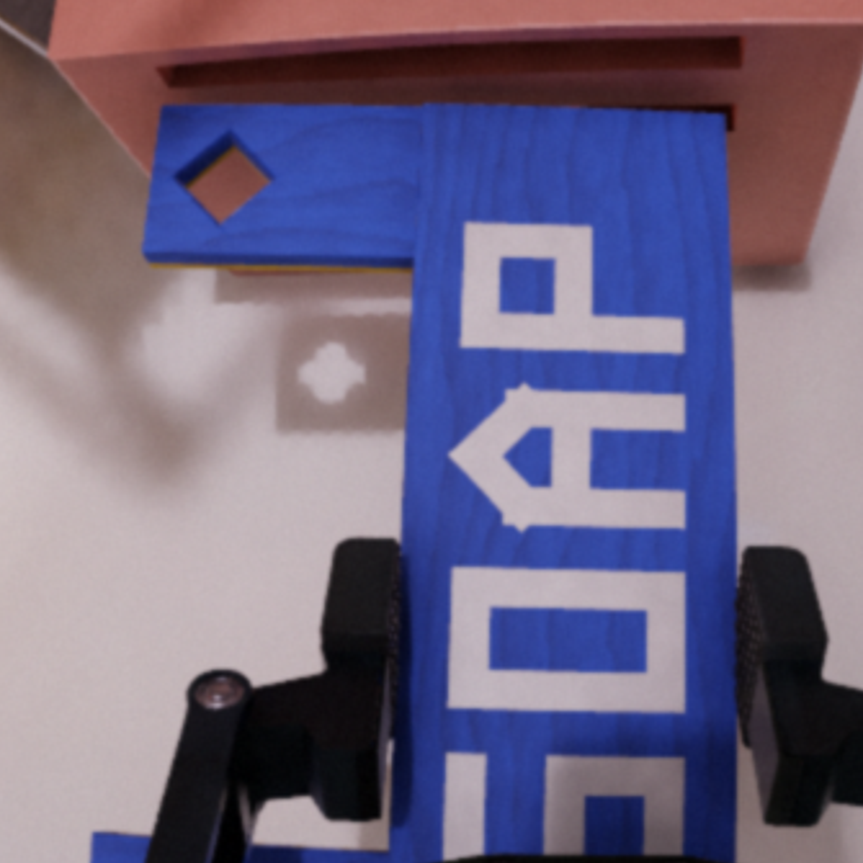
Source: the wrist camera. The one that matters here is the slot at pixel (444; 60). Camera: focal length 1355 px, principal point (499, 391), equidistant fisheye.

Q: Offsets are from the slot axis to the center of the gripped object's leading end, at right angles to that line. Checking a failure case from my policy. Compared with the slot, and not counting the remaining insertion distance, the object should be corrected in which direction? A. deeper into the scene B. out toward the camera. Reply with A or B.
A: B

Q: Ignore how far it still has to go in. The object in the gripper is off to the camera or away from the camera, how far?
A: Away from the camera, 10.0 mm.

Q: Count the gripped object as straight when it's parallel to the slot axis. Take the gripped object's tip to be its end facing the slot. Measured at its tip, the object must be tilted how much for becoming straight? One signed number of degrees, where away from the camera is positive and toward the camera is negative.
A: -2°

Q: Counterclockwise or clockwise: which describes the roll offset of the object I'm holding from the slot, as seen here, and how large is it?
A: Clockwise, 6°.
